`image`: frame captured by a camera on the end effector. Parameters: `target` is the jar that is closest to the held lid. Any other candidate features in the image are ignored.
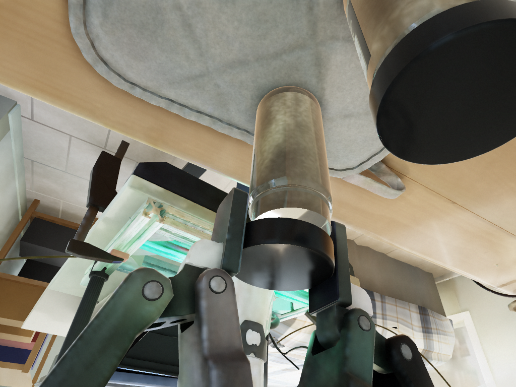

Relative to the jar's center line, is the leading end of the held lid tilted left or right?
right
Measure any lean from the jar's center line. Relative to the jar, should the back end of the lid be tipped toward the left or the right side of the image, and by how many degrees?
Toward the right side, 2 degrees
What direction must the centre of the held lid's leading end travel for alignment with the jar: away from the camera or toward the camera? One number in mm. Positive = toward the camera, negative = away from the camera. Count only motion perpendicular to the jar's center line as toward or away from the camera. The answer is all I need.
-0.8
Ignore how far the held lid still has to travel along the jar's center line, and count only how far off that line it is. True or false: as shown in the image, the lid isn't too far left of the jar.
False
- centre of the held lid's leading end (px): (281, 246)
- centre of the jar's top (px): (290, 231)
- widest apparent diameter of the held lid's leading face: 103 px
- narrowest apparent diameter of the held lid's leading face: 53 px
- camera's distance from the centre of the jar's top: 13.6 cm
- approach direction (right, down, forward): [0.05, -0.77, 0.63]
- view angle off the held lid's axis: 60°
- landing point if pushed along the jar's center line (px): (281, 230)
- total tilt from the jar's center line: 2°
